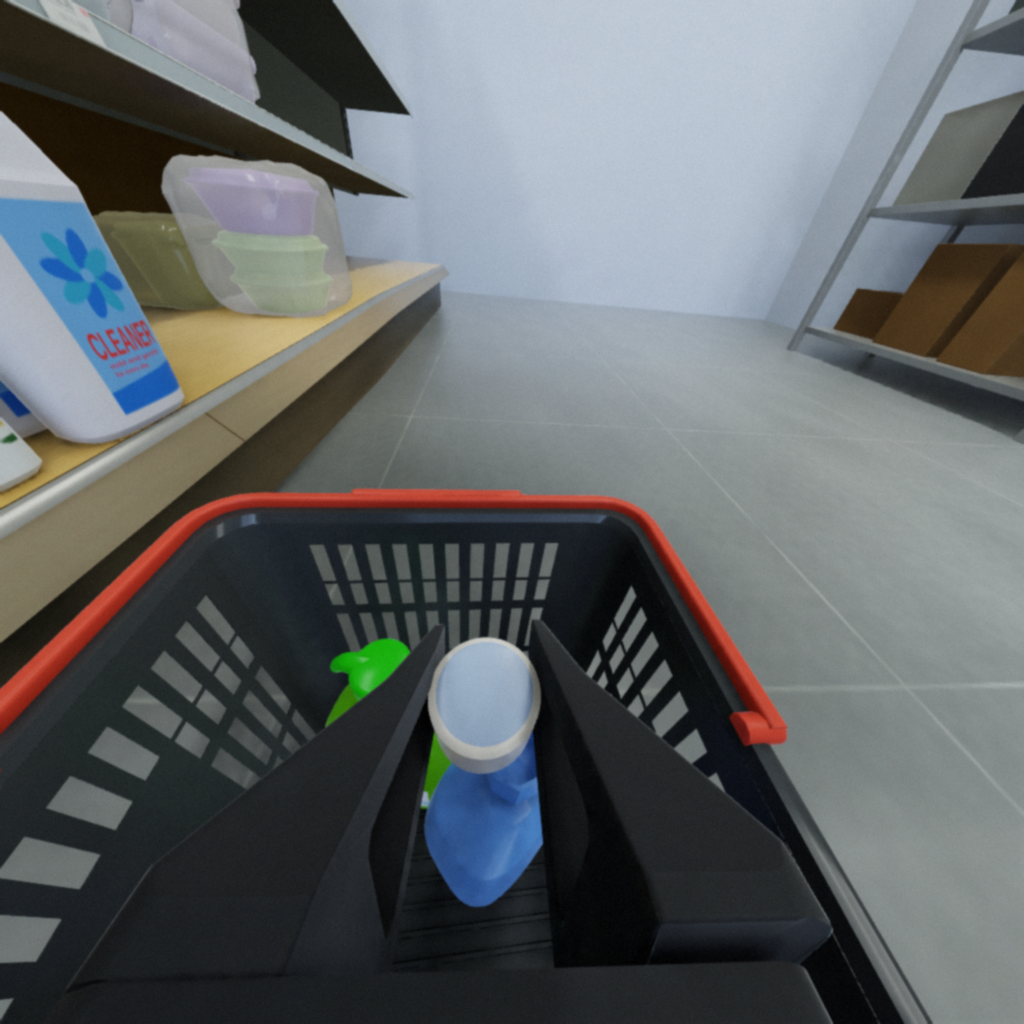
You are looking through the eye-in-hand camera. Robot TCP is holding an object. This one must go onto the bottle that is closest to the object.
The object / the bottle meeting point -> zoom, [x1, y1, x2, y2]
[310, 590, 570, 850]
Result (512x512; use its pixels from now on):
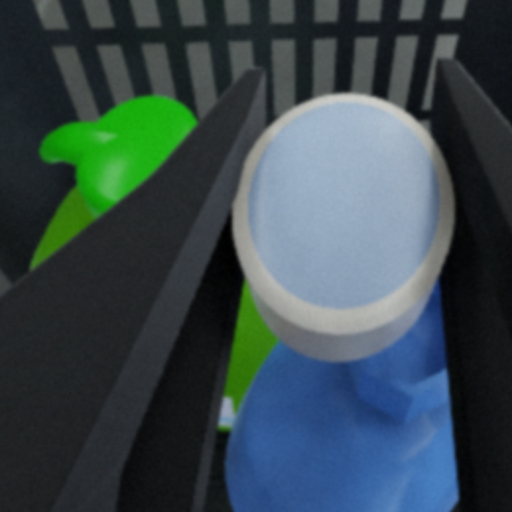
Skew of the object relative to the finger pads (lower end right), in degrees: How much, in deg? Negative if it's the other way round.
1
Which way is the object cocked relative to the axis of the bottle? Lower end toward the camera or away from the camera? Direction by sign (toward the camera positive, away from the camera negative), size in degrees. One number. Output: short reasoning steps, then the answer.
If it were straight, the object would be seen about 20° from end-on
It's seen about 15° from end-on
Its top leans 20 - 15 = 5° toward the camera, so its lower end points away from the camera
So: -5
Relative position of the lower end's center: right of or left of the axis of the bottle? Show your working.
Lower end at (343, 244), bottle at (411, 309)
Gap along the axis ≈ 24.9 mm
Pushed straight on, it lands at (340, 300)
Its miss has a component of 72.2 px left
Scale that way ≈ 5.64 px/mm
Offset = 72.2 / 5.64 = 12.8 mm
So: Left
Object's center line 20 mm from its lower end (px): (344, 199)
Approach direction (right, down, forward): [-0.07, 0.78, 0.62]
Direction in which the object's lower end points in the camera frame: [-0.07, 0.72, 0.69]
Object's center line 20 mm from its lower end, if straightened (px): (346, 184)
